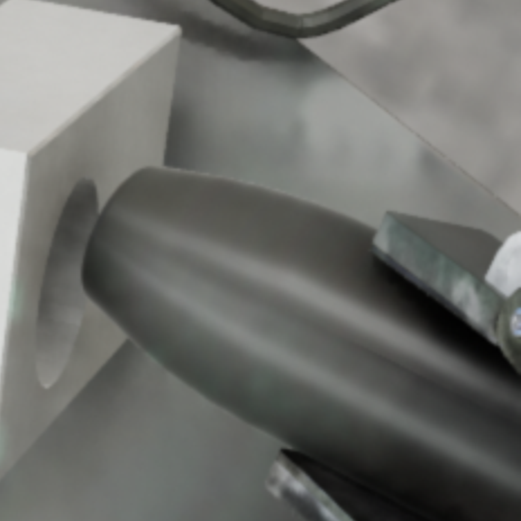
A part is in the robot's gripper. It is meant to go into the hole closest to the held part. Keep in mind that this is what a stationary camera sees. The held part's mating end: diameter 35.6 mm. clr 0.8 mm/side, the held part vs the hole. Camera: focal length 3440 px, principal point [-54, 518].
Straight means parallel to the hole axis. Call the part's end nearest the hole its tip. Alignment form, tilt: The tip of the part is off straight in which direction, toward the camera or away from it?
The tip is off straight by 7° away from the camera.

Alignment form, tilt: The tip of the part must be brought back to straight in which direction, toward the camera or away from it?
The tip must be brought back 7° toward the camera.

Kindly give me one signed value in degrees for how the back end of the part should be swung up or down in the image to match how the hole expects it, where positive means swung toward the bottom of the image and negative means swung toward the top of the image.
-14°

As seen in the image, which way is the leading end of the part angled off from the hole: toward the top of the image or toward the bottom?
top

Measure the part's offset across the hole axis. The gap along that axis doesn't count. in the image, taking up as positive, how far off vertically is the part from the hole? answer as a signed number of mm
+10.4 mm

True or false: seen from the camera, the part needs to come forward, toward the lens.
False

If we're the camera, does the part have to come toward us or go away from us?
away from us
